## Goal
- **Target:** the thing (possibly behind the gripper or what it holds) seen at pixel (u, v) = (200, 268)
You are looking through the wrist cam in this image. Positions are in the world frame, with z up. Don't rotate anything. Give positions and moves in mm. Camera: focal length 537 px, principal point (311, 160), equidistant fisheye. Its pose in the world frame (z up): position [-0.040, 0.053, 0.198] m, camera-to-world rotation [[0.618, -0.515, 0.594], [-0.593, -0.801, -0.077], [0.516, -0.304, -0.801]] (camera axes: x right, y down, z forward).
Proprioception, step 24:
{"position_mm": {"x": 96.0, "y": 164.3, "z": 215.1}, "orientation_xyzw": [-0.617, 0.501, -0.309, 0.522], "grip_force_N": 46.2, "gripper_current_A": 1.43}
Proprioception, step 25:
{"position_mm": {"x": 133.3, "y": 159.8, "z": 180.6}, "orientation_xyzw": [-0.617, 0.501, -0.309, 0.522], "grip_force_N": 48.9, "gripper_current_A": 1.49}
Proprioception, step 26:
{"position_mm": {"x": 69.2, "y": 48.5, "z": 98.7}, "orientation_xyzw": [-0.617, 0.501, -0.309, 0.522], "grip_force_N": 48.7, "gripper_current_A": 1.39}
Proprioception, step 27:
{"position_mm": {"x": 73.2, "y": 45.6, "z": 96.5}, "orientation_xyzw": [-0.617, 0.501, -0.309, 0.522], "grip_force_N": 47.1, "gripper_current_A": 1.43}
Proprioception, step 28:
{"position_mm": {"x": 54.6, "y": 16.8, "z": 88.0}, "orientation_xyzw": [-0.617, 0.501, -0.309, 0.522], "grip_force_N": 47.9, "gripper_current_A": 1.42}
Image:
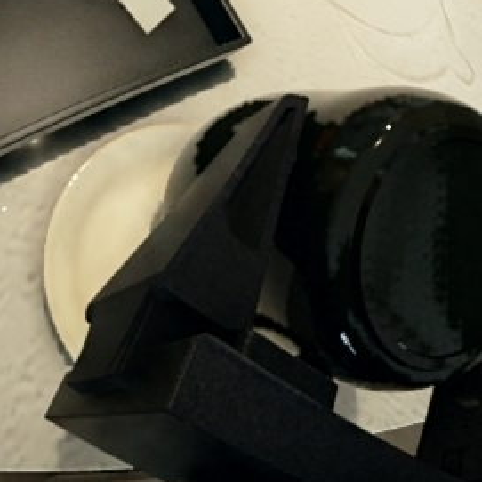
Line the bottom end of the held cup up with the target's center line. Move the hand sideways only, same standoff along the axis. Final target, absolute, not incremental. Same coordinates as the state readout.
{"x": 24.4, "y": 18.7, "z": 88.0}
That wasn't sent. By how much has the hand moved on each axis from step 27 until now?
{"x": -18.6, "y": -28.8, "z": -8.5}
